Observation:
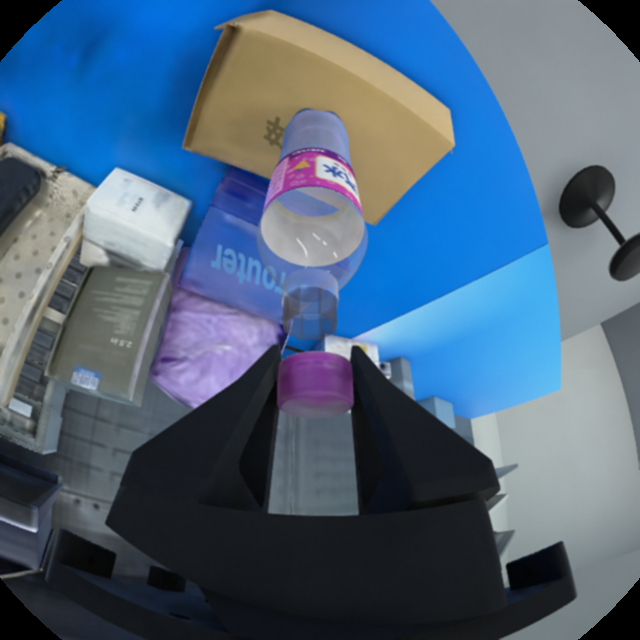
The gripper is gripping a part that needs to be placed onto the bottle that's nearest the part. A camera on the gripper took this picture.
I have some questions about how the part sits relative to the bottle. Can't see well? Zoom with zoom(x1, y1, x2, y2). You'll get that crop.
zoom(240, 270, 390, 420)
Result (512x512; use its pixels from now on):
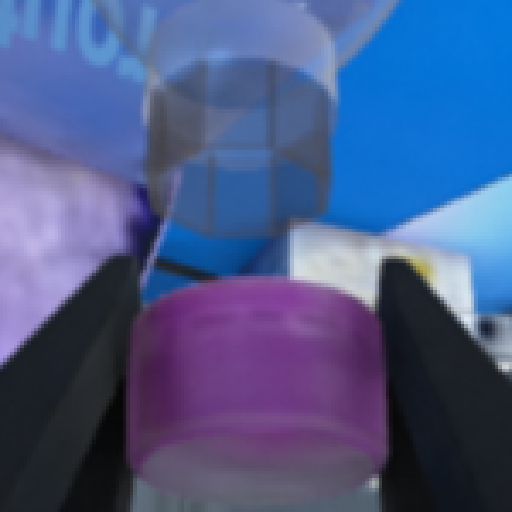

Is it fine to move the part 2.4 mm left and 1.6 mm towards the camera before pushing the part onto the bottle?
No. Swing the part's rear end 4 deg away from the camera, pivoting on its leading end. Then make that move, and guide it straight on.

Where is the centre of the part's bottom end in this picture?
(256, 337)

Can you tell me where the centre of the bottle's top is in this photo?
(238, 194)

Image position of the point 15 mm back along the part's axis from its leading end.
(257, 456)

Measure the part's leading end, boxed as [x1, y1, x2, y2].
[129, 275, 382, 387]

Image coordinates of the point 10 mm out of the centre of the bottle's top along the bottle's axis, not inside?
(237, 265)

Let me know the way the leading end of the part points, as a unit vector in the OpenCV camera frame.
[-0.02, -0.81, 0.59]

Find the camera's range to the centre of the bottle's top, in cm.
12.3 cm

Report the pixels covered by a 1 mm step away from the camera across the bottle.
4.0

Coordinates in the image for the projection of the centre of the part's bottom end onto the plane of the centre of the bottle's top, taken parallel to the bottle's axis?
(257, 201)
